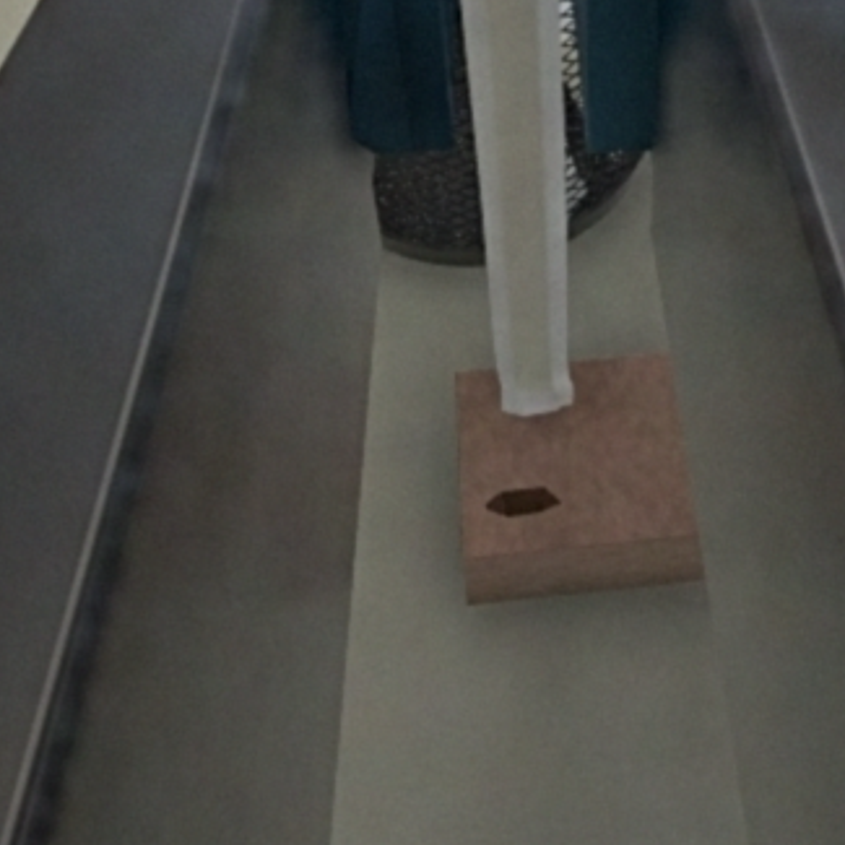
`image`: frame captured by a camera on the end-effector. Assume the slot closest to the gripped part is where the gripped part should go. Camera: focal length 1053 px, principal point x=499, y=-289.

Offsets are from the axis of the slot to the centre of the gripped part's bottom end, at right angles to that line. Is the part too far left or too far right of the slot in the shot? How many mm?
Right, 2.5 mm
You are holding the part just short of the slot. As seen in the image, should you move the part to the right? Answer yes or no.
No
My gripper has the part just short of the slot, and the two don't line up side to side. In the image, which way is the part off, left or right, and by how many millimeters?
Right, 2.5 mm
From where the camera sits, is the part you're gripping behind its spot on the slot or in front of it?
Behind
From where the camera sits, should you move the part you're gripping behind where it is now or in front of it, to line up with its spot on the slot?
In front
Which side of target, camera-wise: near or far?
Far.
